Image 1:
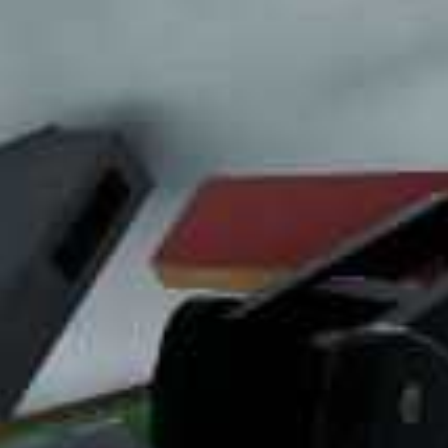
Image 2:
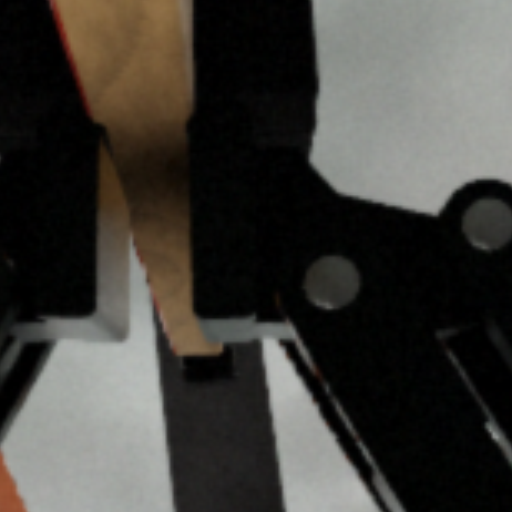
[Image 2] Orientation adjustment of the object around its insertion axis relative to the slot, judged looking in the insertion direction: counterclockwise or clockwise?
counterclockwise
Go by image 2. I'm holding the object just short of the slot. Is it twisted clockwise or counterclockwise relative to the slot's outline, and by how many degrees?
Clockwise, 6.3 degrees.
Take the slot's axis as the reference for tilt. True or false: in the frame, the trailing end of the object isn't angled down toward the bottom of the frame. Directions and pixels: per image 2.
True
